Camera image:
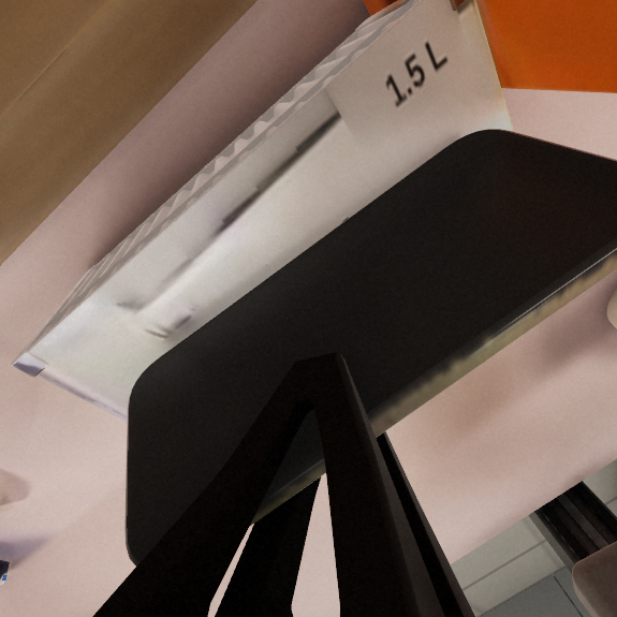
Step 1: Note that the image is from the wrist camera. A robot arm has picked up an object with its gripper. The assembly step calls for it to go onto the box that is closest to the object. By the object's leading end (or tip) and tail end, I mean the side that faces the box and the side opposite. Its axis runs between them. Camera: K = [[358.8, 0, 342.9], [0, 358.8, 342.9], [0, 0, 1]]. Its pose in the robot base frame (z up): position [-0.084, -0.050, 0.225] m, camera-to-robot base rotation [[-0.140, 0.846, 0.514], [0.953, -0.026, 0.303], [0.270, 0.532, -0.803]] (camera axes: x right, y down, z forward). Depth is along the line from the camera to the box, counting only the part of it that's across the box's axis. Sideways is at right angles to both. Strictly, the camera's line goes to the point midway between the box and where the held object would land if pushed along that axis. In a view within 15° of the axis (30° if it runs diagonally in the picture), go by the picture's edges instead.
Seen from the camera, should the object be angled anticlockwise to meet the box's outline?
Yes

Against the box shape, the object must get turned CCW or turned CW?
CCW

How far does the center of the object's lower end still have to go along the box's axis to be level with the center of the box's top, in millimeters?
6.6 mm

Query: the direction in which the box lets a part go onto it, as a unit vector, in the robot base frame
[0.00, 0.00, -1.00]

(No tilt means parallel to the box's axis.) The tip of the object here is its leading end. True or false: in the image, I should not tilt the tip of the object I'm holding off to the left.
True

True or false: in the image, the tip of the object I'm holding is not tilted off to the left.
False

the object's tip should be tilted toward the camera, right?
no

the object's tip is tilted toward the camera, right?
yes

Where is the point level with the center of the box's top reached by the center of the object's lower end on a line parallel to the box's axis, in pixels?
(301, 256)

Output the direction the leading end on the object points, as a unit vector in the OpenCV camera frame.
[-0.40, -0.60, 0.69]

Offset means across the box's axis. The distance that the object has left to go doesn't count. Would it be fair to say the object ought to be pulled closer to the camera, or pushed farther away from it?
pushed

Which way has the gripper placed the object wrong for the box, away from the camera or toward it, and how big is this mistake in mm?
Toward the camera, 10.4 mm.

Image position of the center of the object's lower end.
(304, 261)

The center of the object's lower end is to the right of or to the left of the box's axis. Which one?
right

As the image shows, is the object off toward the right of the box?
Yes

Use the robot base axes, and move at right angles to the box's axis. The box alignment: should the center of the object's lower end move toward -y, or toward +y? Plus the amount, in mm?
+y, 0.9 mm

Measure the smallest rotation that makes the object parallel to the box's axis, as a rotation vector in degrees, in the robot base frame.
[9, -6, 0]

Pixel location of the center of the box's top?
(301, 282)
